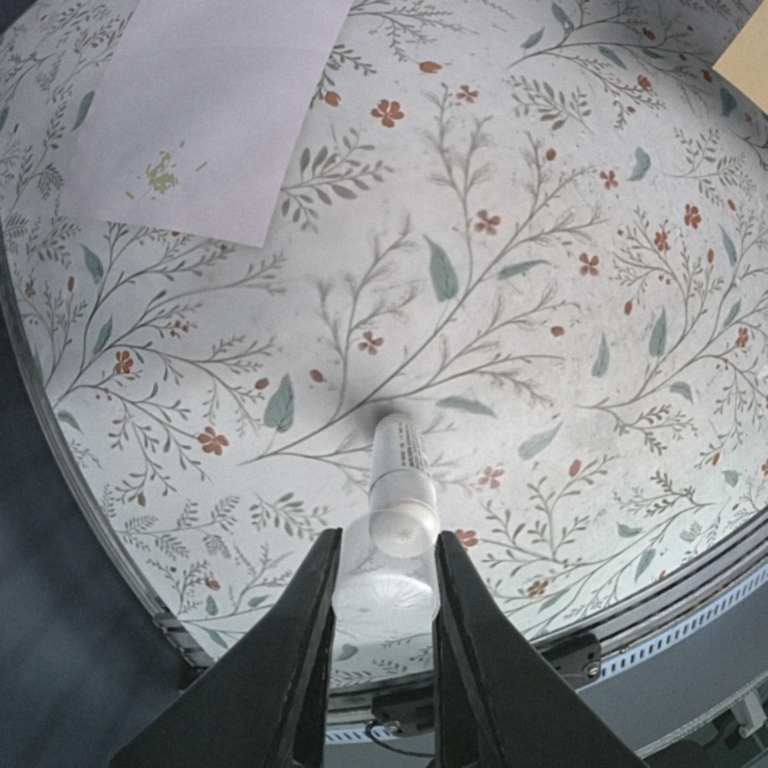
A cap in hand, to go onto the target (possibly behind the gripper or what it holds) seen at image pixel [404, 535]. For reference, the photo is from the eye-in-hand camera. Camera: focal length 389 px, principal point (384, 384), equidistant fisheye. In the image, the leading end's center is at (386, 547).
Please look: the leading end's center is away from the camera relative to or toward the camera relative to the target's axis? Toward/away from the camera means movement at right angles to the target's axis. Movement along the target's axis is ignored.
Toward
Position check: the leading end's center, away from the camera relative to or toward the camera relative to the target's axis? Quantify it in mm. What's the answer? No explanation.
5.0 mm toward
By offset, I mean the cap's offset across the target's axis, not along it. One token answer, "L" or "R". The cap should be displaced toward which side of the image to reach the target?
R
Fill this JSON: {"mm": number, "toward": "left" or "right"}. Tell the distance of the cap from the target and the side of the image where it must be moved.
{"mm": 5.5, "toward": "right"}
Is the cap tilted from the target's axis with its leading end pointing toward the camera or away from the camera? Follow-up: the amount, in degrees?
1° away
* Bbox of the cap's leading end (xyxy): [341, 508, 432, 580]
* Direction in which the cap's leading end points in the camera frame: [0.01, -0.21, 0.98]
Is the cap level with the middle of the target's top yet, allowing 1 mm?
No
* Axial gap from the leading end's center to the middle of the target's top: 12.6 mm
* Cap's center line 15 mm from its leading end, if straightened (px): (386, 581)
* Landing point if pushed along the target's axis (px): (386, 523)
